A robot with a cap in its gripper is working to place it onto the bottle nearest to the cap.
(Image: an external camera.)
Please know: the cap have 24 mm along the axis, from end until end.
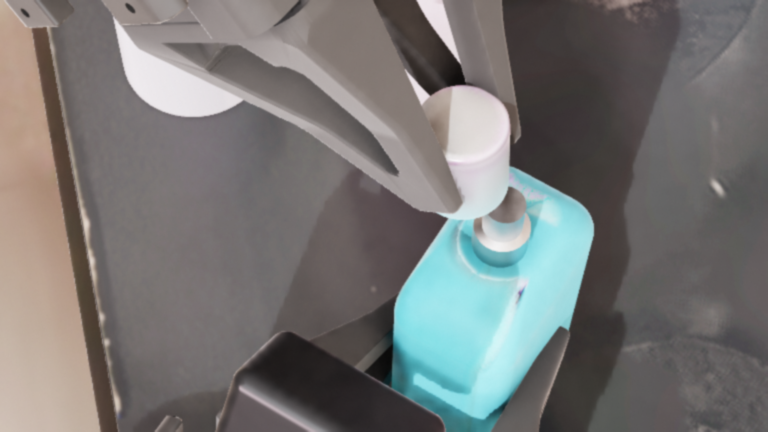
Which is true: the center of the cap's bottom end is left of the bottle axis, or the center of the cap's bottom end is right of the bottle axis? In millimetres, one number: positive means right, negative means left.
-11

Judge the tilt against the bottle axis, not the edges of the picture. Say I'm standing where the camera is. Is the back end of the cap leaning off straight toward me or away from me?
Away

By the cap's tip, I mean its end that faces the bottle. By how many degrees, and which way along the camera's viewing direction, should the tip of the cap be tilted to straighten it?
4° away from the camera

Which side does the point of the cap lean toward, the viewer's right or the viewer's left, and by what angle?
The viewer's right, 3°
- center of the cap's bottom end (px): (463,180)
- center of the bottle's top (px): (505,204)
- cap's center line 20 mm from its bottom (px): (462,132)
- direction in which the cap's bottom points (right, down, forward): [0.04, 0.52, 0.86]
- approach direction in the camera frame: [-0.01, 0.45, 0.89]

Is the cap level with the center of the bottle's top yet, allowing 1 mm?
no
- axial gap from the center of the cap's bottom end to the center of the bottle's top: 9 mm
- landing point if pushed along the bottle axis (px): (461,198)
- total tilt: 5°
